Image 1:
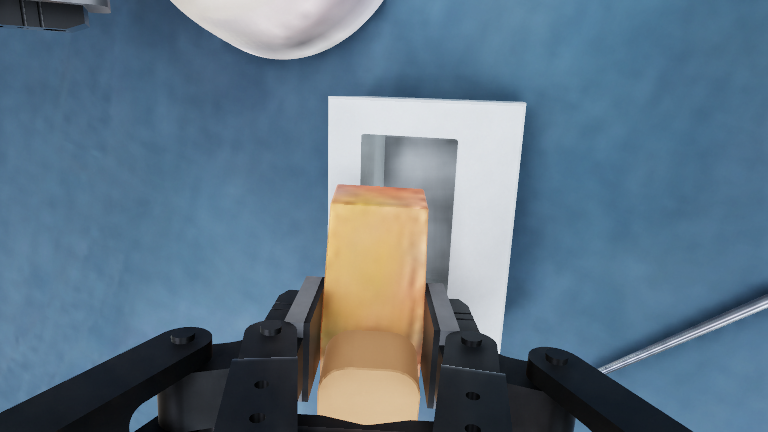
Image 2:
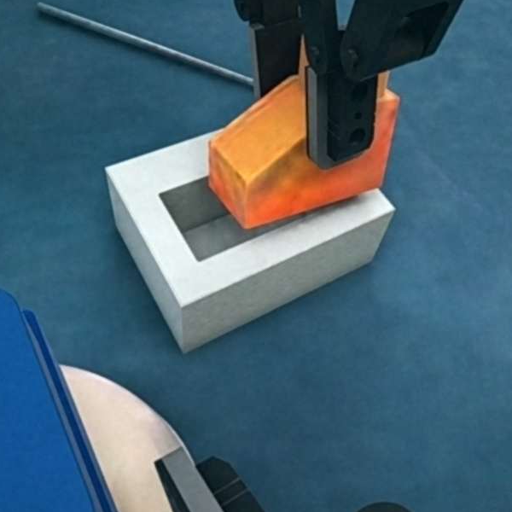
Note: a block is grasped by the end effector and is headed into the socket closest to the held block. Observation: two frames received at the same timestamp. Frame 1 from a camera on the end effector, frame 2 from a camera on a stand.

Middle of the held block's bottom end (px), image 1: [375, 266]
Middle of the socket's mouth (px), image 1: [404, 225]
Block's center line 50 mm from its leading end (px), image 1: [371, 348]
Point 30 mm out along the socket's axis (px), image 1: [383, 250]
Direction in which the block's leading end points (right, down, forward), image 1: [0.01, -0.35, 0.94]
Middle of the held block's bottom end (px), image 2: [296, 185]
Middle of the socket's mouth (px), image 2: [253, 196]
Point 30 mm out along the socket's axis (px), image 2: [260, 145]
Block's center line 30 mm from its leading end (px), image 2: [303, 117]
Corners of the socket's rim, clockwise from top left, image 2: [157, 193], [299, 142], [345, 199], [197, 262]
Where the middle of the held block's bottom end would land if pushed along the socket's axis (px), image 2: [293, 199]
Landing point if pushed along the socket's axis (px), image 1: [382, 258]

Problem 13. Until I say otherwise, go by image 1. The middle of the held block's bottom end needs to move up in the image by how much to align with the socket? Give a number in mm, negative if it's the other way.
13.9

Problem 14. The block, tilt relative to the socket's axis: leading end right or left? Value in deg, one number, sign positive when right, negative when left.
-15

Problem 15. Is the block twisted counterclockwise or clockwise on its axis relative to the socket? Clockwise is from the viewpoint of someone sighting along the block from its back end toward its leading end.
Clockwise

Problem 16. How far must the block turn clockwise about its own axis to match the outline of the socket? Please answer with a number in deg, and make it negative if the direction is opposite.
-2

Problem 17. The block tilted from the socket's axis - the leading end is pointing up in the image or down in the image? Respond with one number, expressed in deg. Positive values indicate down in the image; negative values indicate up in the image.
-6

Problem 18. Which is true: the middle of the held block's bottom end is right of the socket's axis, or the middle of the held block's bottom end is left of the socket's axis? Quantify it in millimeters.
Left, 8.8 mm

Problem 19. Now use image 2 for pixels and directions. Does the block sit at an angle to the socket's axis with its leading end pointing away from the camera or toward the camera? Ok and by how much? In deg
Toward, 15°

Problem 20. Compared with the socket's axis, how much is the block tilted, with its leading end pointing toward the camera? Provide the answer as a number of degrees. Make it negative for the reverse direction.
15
